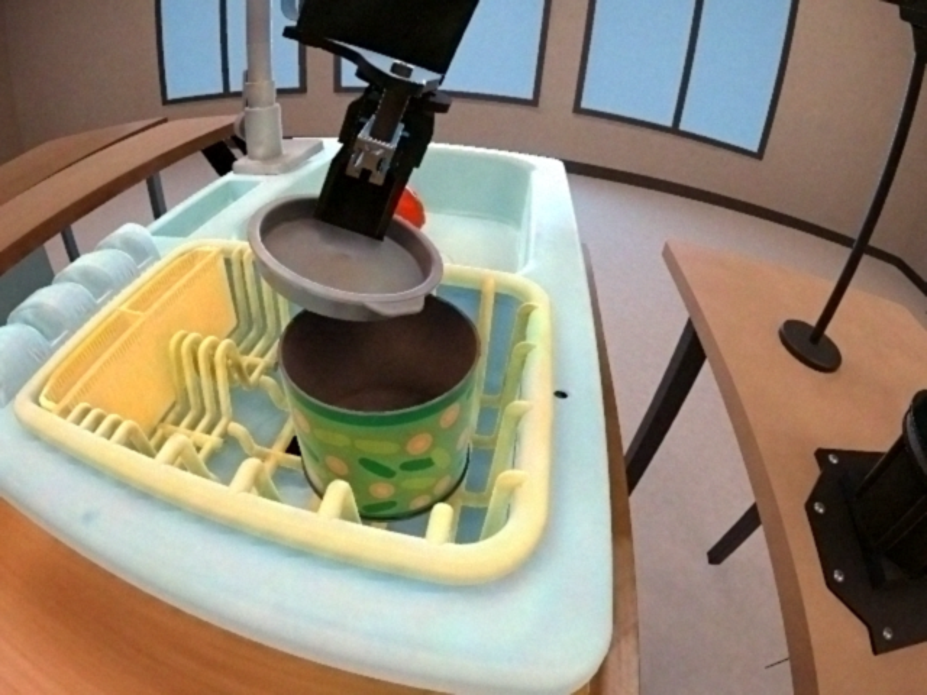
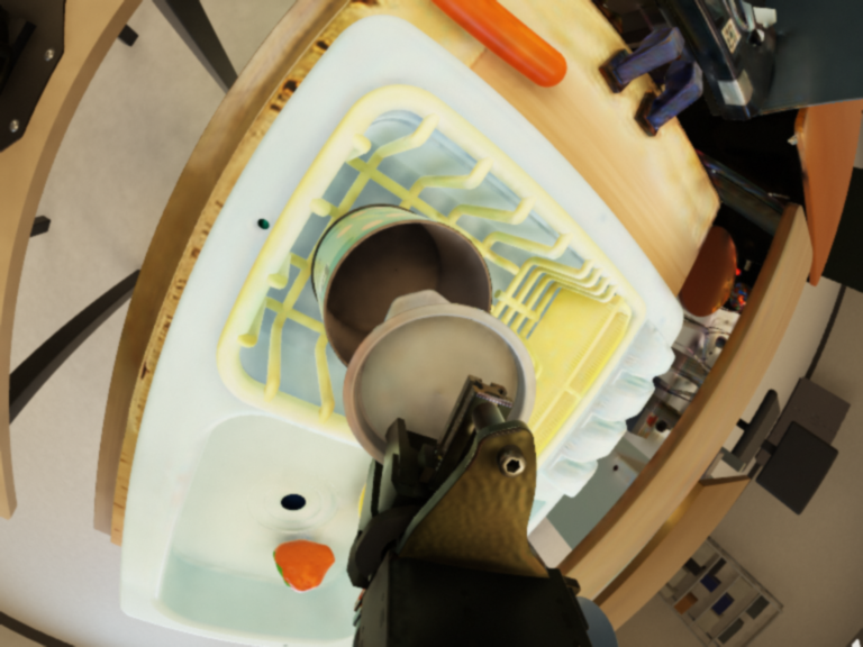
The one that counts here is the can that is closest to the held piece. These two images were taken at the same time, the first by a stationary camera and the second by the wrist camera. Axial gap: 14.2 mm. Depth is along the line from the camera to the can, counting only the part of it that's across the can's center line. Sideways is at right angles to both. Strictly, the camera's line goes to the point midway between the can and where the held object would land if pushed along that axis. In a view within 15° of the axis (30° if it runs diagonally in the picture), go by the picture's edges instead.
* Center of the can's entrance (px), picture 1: x=378, y=339
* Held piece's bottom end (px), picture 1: x=341, y=264
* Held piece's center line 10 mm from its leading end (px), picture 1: x=348, y=239
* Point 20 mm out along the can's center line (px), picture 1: x=376, y=284
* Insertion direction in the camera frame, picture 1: [-0.08, 0.78, 0.63]
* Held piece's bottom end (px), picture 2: x=438, y=388
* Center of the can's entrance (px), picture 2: x=412, y=308
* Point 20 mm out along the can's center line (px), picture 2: x=432, y=330
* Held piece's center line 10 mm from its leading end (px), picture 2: x=441, y=401
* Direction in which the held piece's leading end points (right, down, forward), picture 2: [-0.07, -0.26, 0.96]
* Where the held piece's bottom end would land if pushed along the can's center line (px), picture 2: x=425, y=370
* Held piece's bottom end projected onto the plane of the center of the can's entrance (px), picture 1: x=343, y=300

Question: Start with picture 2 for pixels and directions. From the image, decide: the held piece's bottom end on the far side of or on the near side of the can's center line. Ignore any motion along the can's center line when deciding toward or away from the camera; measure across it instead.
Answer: Far side

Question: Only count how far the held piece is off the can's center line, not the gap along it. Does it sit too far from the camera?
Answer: Yes.

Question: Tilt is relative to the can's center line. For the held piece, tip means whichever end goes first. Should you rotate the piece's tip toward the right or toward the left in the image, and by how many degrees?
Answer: Toward the left, 9°

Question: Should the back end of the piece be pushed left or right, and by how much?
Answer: Right, 9°

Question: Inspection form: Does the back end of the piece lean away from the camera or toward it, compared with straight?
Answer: The back end leans 15° toward the camera.

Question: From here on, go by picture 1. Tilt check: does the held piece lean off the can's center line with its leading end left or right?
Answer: Left

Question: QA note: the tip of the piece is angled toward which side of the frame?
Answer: Left

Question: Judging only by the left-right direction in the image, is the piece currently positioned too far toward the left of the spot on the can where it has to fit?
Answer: Yes
